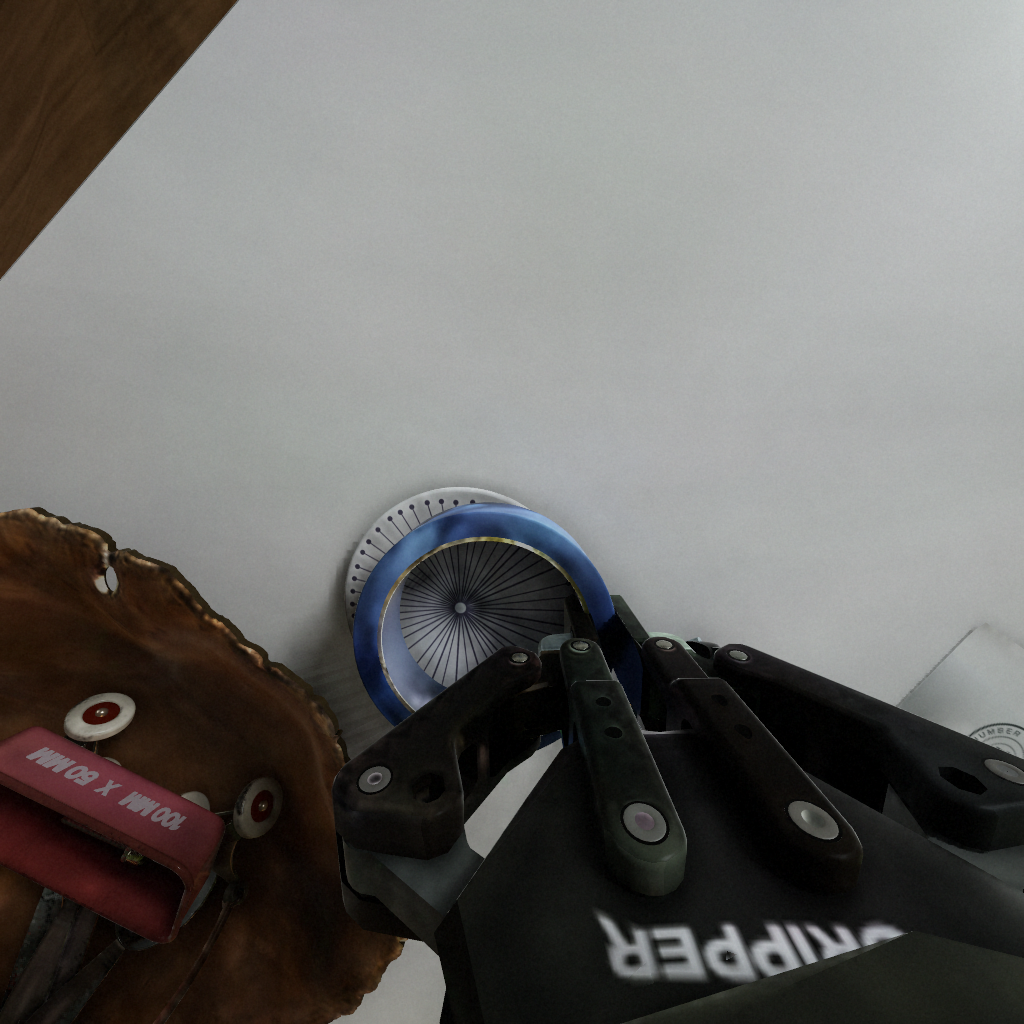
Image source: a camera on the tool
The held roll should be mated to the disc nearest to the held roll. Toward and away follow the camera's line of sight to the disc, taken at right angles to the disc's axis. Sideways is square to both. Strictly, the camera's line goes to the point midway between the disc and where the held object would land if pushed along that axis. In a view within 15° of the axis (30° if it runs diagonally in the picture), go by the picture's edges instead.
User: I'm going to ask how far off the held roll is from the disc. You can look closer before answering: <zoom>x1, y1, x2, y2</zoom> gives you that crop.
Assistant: <zoom>130, 300, 690, 860</zoom>
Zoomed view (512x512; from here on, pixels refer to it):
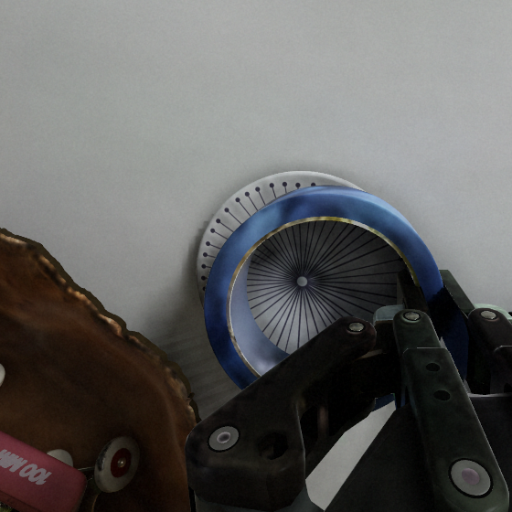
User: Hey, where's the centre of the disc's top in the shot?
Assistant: (301, 281)
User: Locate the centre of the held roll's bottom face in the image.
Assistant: (327, 288)
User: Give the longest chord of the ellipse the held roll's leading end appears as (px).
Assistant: 208 px
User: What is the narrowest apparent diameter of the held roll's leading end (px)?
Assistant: 197 px
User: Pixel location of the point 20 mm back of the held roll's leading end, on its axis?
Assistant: (325, 308)
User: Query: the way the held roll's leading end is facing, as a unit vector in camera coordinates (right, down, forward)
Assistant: [-0.01, -0.15, 0.99]
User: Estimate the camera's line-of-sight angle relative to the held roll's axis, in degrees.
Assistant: 23°
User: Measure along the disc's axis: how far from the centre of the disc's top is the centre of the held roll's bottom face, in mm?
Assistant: 4.7 mm
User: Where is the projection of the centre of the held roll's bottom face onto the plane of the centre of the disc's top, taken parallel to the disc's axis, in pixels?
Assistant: (329, 284)
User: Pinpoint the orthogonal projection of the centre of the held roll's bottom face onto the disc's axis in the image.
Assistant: (299, 285)
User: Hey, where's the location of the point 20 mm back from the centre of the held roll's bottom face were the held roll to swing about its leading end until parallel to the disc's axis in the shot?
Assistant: (321, 308)
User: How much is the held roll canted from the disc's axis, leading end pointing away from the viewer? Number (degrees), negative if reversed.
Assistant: 2
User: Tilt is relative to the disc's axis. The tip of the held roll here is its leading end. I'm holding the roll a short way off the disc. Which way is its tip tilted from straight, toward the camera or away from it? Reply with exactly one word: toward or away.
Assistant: away
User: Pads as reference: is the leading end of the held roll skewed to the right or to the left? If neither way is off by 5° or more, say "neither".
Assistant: neither
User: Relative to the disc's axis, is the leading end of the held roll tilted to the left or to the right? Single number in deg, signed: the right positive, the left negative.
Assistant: -4
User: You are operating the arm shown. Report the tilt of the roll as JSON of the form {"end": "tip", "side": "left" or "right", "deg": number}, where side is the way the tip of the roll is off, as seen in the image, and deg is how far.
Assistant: {"end": "tip", "side": "left", "deg": 4}
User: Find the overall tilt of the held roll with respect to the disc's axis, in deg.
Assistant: 5°
